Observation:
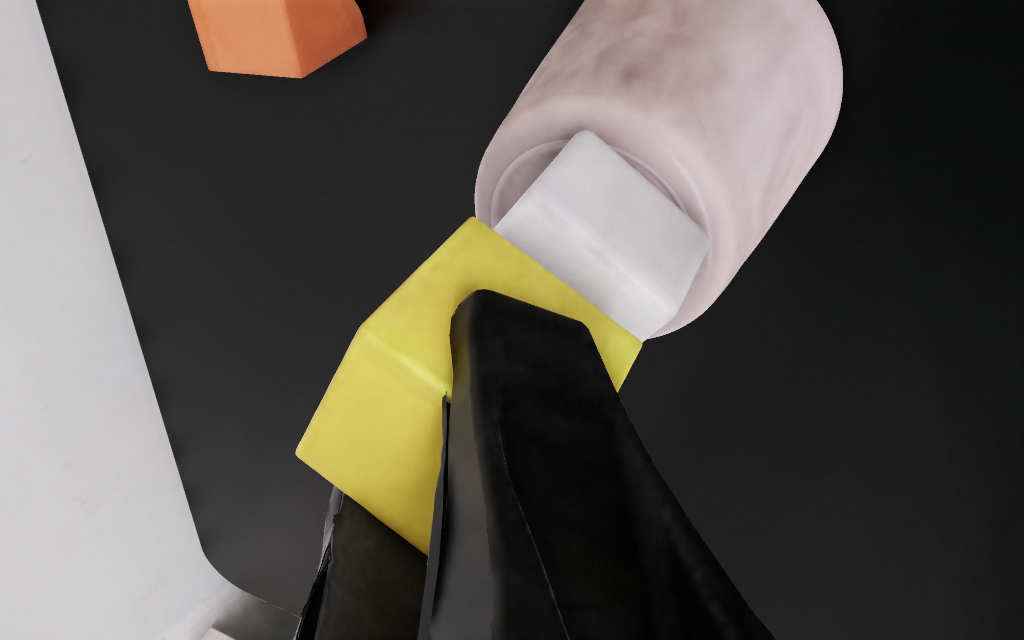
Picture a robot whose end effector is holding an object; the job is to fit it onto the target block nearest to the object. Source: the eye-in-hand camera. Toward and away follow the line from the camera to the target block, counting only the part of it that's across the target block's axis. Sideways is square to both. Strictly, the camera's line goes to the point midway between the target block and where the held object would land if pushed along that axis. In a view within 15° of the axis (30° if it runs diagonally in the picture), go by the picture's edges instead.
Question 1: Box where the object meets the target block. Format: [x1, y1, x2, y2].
[250, 130, 760, 640]
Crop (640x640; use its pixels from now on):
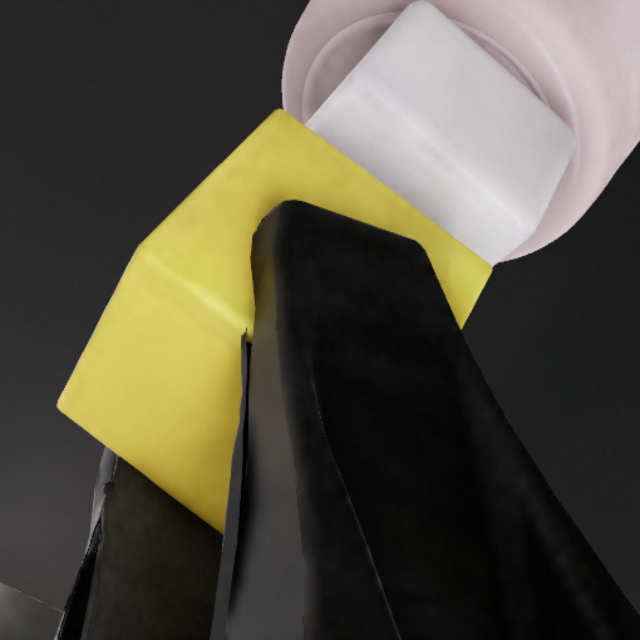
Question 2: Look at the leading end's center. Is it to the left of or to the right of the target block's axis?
left
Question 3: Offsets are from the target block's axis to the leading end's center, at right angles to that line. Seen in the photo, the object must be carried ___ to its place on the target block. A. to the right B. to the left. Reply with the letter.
A
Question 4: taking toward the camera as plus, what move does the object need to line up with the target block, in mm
+3.8 mm
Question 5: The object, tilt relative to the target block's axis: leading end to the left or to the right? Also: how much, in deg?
right, 1°
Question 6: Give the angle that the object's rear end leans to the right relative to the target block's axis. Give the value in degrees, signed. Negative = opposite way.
-1
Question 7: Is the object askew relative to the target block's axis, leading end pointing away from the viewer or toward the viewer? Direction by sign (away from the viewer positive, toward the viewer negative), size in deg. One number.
2
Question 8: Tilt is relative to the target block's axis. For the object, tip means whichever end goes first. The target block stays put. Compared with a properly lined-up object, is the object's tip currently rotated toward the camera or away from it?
The tip is rotated 2° away from the camera.
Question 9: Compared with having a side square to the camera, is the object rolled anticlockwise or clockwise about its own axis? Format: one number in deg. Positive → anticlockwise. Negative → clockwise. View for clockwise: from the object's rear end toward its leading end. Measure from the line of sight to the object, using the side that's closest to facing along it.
1
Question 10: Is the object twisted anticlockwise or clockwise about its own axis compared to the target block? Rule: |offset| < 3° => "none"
anticlockwise
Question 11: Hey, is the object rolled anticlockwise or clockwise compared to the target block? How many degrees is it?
anticlockwise, 7°
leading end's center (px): (332, 262)
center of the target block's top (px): (376, 221)
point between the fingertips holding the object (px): (261, 306)
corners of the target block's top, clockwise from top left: (351, 75), (534, 234), (397, 344), (238, 209)
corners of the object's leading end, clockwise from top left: (280, 103), (500, 265), (378, 400), (189, 261)
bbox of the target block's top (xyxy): [238, 75, 534, 344]
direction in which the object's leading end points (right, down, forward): [0.41, -0.53, 0.74]
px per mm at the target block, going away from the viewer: 5.3
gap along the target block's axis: 8.0 mm
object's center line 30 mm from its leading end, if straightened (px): (229, 410)
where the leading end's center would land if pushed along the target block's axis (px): (355, 230)
